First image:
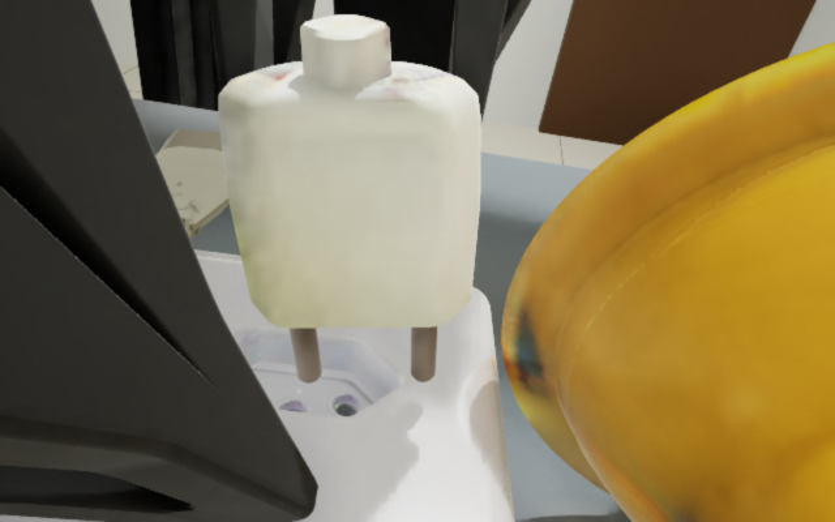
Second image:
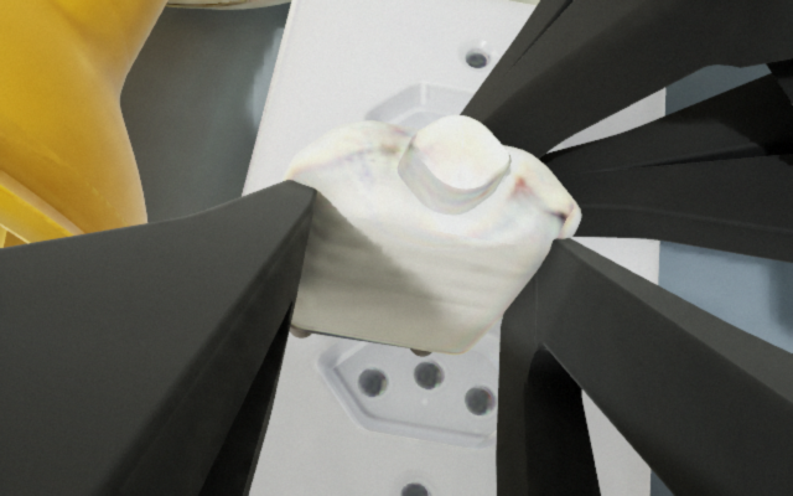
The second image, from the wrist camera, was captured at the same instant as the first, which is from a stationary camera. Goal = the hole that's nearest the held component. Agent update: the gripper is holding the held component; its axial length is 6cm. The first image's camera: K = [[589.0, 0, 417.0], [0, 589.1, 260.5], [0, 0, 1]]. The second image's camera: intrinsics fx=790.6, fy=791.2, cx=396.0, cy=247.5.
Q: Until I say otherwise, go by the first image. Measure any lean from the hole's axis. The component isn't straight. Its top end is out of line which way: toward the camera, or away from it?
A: toward
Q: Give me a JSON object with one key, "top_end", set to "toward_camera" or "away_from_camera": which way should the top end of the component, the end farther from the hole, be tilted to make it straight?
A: {"top_end": "away_from_camera"}
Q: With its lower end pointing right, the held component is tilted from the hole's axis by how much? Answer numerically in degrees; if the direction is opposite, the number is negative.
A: 7
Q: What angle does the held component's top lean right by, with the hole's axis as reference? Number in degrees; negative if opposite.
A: -7
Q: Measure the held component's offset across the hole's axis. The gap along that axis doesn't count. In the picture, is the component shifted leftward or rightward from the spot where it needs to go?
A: It's shifted rightward.
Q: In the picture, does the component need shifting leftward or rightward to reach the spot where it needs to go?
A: It needs shifting leftward.
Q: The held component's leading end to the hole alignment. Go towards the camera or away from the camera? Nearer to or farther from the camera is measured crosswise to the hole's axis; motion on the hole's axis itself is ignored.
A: away
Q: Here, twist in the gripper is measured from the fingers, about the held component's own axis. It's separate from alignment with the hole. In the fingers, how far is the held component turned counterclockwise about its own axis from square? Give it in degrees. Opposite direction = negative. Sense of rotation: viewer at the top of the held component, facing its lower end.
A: 3
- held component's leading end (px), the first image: [366, 376]
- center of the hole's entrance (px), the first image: [298, 368]
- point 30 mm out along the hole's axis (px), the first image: [303, 232]
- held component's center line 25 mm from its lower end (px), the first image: [359, 267]
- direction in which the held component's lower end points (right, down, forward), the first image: [-0.01, 0.78, 0.63]
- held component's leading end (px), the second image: [360, 337]
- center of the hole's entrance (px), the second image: [430, 380]
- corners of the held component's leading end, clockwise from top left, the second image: [290, 313], [432, 335], [430, 360], [286, 338]
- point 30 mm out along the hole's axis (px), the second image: [455, 334]
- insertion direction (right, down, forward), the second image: [-0.07, 0.36, 0.93]
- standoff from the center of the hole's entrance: 4.2 mm
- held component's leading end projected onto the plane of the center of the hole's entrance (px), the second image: [360, 343]
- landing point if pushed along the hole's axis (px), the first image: [364, 393]
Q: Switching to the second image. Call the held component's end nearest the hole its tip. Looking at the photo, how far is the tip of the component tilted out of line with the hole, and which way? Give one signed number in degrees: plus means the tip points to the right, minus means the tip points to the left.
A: -8°
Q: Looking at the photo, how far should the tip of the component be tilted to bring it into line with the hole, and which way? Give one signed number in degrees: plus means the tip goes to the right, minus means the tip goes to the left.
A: 8°
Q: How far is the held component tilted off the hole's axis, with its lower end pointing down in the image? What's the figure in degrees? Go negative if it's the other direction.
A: 3
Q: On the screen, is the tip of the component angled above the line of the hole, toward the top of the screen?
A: No
